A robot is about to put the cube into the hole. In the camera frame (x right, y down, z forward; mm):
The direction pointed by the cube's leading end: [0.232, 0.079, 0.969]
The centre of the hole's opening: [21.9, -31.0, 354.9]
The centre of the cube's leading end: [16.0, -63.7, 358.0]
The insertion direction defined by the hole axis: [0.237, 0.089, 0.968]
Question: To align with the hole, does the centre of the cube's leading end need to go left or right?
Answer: Right
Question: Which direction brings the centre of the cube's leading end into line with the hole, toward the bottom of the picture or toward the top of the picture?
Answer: Down
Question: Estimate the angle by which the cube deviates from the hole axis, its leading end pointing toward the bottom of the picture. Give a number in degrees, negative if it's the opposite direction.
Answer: -1
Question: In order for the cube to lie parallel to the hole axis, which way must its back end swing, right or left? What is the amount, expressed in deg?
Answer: 0°
